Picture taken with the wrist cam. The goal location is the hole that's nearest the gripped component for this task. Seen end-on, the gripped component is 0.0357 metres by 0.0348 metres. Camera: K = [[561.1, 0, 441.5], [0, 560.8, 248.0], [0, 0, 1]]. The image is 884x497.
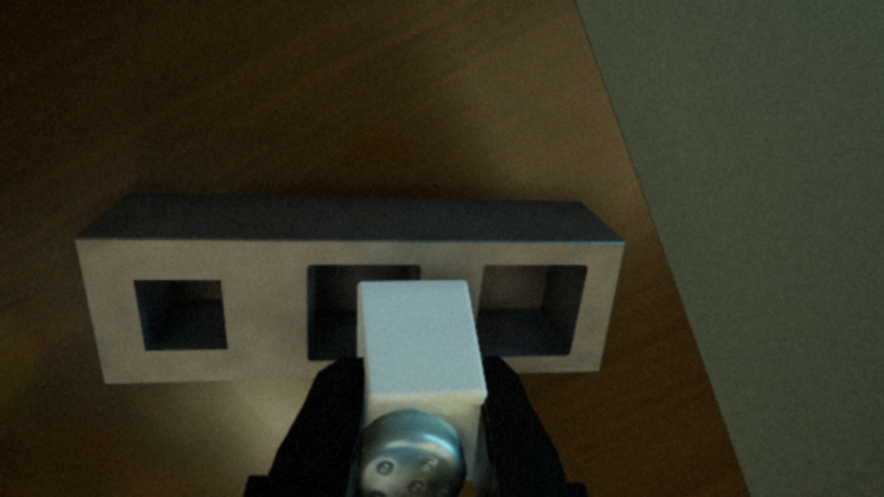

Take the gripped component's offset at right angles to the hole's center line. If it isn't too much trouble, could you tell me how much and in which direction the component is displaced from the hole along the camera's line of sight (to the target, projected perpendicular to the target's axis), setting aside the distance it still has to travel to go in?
6 mm away from the camera
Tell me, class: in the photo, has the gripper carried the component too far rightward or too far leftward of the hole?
It has carried it too far rightward.
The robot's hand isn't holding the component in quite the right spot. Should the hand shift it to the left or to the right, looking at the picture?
It should shift it to the left.
